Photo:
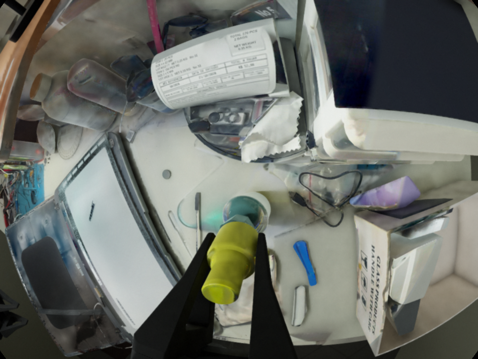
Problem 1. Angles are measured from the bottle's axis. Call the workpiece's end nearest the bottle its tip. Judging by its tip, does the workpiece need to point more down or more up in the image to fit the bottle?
down
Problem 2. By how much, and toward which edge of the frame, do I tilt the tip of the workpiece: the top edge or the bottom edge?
15.0° toward the bottom edge
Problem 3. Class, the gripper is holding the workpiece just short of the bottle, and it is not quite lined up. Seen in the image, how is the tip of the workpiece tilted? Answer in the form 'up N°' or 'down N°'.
up 15.0°
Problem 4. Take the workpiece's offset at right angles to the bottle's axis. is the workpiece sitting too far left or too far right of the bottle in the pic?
too far right
